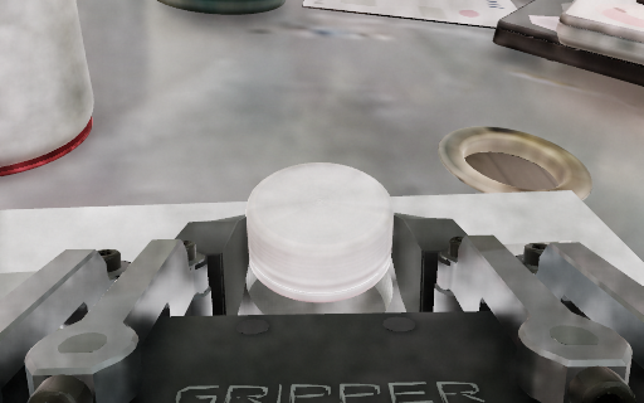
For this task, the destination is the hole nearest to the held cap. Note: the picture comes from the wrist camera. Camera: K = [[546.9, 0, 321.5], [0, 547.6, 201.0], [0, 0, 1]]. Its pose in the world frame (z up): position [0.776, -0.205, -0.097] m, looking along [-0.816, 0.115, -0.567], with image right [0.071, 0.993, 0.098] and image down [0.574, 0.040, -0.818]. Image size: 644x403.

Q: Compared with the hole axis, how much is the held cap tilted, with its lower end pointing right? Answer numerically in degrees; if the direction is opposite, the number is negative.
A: 5

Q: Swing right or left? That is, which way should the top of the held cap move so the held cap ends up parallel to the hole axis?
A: Right

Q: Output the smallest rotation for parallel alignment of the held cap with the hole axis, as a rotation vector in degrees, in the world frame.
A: [-6, -3, 0]

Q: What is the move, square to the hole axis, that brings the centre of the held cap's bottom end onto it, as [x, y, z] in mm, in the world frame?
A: [5.9, 0.3, 0.0]

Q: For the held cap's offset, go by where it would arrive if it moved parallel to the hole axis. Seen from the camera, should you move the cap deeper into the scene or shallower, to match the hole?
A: Shallower

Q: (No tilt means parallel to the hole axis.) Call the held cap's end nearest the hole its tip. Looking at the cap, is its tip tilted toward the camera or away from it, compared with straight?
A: away

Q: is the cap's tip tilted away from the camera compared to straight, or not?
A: yes
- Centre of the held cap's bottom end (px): [319, 249]
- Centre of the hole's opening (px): [320, 279]
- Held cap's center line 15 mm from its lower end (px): [319, 210]
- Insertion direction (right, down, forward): [-0.10, 0.82, 0.57]
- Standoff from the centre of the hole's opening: 6 mm
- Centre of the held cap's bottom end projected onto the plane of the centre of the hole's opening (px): [317, 265]
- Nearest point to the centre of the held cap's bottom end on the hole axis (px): [322, 262]
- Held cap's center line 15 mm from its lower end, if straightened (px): [324, 208]
